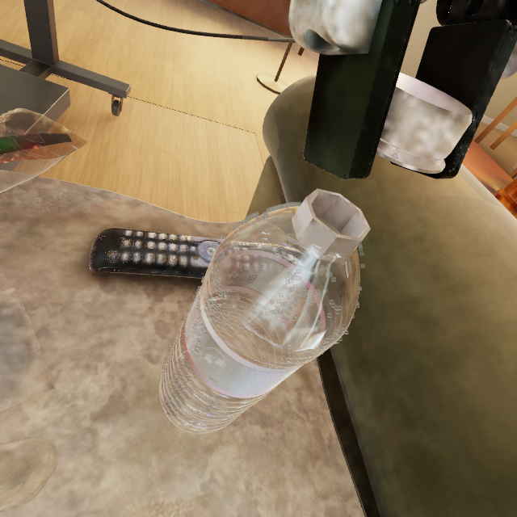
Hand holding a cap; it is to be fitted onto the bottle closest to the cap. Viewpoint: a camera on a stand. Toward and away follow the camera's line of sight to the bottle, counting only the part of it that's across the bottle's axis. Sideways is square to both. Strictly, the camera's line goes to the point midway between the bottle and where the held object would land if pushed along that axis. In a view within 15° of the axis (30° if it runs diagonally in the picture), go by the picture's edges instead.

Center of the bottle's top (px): (338, 213)
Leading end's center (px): (392, 143)
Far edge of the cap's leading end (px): (401, 131)
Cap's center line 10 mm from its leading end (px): (414, 107)
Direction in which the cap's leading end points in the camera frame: [-0.29, 0.68, 0.67]
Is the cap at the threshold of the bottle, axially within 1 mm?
No
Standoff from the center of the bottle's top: 27.1 mm
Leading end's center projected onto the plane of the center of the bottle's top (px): (338, 212)
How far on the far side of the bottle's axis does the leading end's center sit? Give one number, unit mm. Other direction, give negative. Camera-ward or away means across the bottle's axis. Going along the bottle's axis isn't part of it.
0.7
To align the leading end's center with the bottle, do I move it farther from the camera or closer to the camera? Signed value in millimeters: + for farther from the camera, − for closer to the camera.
-0.7
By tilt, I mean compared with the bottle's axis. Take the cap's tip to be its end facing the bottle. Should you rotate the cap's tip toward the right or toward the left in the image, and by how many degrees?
Toward the left, 6°
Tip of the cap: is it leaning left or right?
Right.
